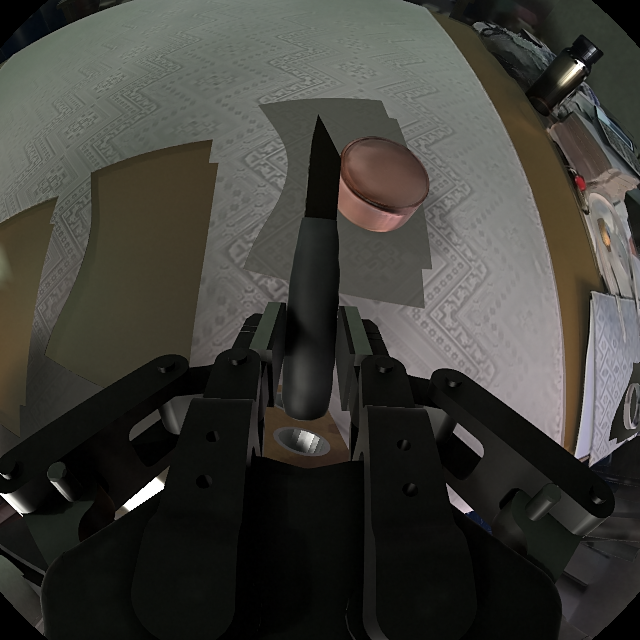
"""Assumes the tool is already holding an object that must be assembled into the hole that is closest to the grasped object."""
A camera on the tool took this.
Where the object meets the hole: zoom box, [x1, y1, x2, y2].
[150, 180, 440, 470]
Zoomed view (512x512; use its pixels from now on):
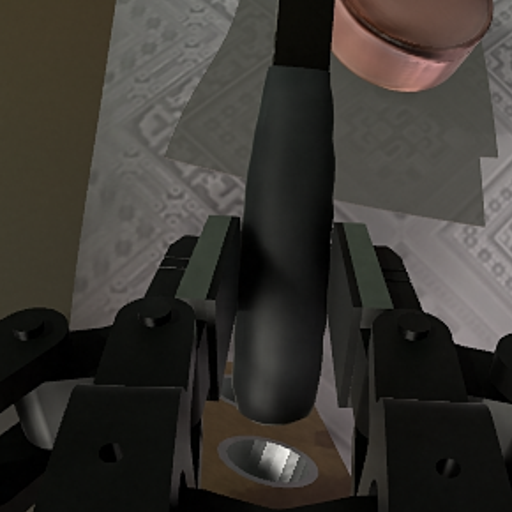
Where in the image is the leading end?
(272, 419)
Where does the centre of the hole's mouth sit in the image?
(268, 460)
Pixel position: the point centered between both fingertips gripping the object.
(284, 271)
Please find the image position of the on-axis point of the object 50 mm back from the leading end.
(289, 228)
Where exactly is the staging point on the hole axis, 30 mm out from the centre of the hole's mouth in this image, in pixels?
(304, 364)
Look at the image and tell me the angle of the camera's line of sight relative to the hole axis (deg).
56 degrees
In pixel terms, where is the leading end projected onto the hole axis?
(281, 426)
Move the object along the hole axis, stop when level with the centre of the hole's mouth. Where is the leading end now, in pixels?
(259, 453)
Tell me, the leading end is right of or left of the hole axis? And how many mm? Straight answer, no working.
Left, 3 mm
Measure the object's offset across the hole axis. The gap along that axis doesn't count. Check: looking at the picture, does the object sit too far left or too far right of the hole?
Too far left
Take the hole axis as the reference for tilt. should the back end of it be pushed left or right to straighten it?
right
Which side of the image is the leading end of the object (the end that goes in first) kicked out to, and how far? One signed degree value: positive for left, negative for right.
-13°
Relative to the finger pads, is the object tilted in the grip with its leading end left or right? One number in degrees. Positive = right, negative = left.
-2
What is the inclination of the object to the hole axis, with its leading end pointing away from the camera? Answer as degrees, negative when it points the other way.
2
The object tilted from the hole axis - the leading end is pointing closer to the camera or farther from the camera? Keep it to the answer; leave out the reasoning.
Farther
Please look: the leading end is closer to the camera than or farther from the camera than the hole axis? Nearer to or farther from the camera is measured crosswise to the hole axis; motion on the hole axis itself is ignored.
Farther
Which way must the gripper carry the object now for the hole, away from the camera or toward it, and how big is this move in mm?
Toward the camera, 2 mm.
